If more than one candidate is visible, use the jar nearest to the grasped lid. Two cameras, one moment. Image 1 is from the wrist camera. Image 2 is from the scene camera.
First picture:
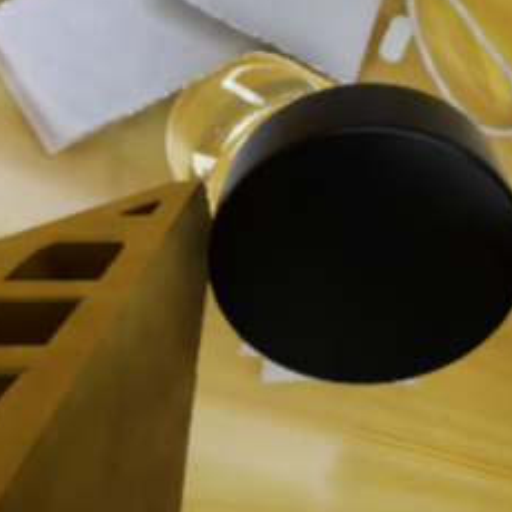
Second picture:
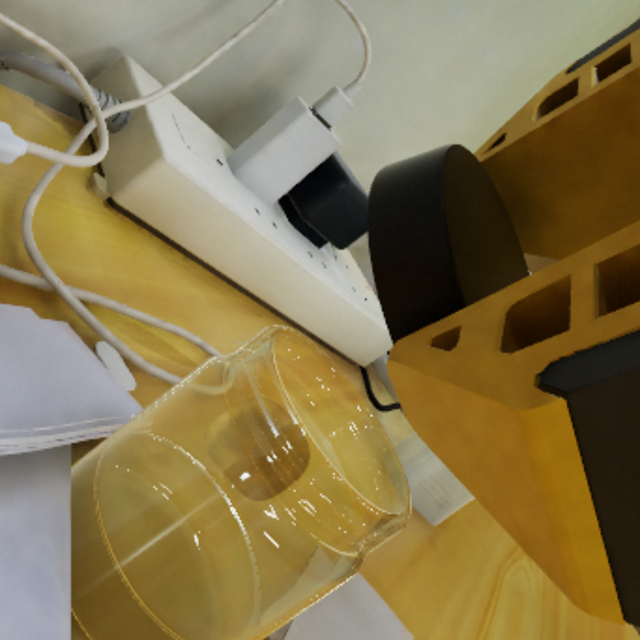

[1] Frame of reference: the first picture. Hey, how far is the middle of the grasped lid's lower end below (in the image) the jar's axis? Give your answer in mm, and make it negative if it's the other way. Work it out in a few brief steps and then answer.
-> Leading end at (364, 211), jar at (312, 201)
Gap along the axis ≈ 27.7 mm
Pushed straight on, it lands at (309, 159)
Its miss has a component of 41.6 px toward the top of the picture
Scale that way ≈ 4.4 px/mm
Offset = 41.6 / 4.4 = 9.5 mm
Answer: -9.5
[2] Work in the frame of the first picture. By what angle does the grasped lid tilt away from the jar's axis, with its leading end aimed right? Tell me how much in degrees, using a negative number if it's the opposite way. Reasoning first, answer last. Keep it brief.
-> Leading end at (364, 211)
10 mm back along its center line: (368, 253)
If it were straight, that would be at (391, 237)
The difference has a component of 21.3 px left
At about 5.91 px/mm, that's 21.3 / 5.91 = 3.6 mm
Its rear end leans asin(3.6 / 10) = 21° that way, so its leading end points right
Answer: 21
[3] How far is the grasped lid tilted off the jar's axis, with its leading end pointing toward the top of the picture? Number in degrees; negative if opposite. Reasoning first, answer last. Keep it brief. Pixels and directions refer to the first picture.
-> Leading end at (364, 211)
10 mm back along its center line: (368, 253)
If it were straight, that would be at (391, 237)
The difference has a component of 14.3 px toward the bottom of the picture
At about 6.01 px/mm, that's 14.3 / 6.01 = 2.4 mm
Its rear end leans asin(2.4 / 10) = 14° that way, so its leading end points toward the top of the picture
Answer: 14
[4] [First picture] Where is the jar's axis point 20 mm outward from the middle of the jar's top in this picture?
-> (349, 242)
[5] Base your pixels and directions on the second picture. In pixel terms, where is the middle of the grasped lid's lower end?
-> (427, 297)
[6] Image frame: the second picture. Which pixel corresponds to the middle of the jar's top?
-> (341, 417)
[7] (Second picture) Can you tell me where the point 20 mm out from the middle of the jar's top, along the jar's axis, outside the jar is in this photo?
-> (424, 356)
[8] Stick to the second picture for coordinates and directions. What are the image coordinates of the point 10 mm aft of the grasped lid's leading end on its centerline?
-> (479, 283)
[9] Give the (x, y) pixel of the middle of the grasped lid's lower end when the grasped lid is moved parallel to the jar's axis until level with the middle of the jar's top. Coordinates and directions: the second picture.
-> (310, 385)
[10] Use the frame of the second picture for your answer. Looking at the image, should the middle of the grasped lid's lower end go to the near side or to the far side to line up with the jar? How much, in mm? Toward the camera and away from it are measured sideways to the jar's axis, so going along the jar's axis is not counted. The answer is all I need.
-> 4.4 mm to the far side
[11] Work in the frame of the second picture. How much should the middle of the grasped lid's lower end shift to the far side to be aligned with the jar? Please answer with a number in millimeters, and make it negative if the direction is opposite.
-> 4.4
